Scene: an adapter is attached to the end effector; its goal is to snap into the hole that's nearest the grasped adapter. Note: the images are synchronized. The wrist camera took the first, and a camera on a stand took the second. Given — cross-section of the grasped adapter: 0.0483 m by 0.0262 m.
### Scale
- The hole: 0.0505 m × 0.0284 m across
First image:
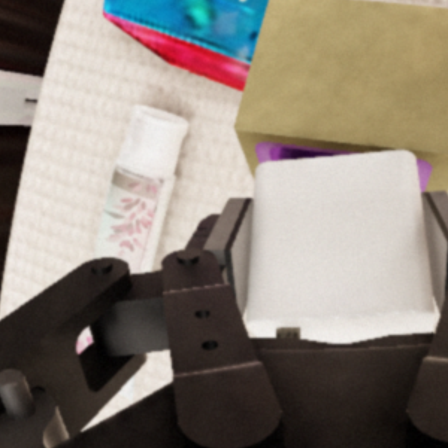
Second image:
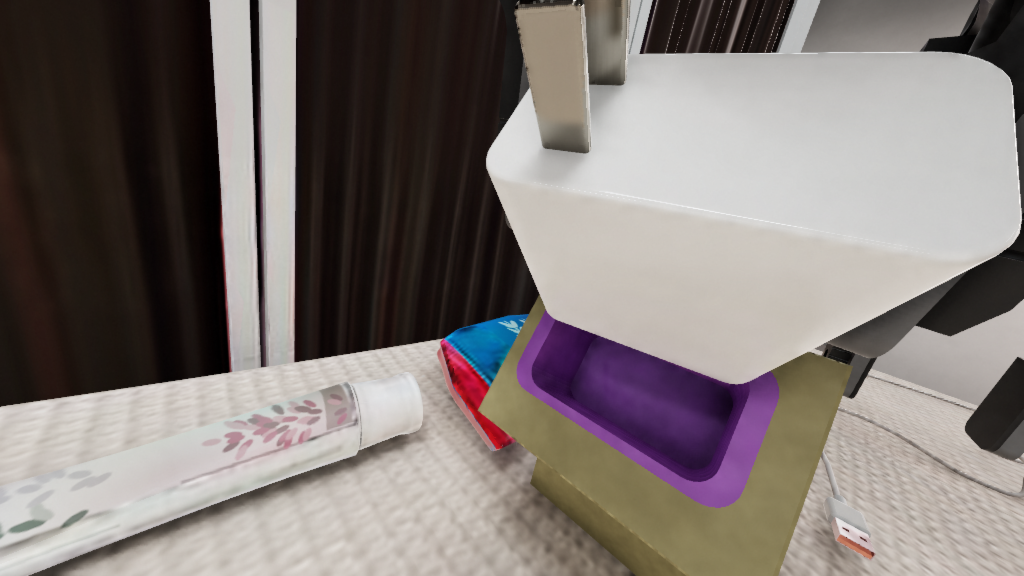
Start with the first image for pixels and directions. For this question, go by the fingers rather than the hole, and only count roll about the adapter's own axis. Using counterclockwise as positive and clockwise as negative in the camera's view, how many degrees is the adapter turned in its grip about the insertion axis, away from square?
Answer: +6°
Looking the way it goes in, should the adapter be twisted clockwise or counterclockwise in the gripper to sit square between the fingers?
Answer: It should be twisted clockwise in the gripper.
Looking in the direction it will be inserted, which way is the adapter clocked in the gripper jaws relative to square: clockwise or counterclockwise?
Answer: Counterclockwise
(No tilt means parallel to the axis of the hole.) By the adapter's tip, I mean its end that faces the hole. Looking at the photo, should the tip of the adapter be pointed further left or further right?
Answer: It should be pointed further right.
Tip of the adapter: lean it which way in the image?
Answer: Right
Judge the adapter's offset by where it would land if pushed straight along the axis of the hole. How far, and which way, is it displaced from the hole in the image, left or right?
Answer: 1 mm left
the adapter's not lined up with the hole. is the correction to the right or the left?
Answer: to the right
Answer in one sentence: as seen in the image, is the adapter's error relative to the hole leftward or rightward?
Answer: Its error is leftward.
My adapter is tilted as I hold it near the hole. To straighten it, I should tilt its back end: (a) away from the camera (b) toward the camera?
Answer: a
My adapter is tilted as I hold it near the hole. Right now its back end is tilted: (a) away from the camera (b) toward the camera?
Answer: b
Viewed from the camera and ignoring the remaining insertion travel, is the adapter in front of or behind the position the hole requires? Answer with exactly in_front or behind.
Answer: in_front
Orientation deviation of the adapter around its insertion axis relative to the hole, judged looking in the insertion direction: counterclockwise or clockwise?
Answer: counterclockwise
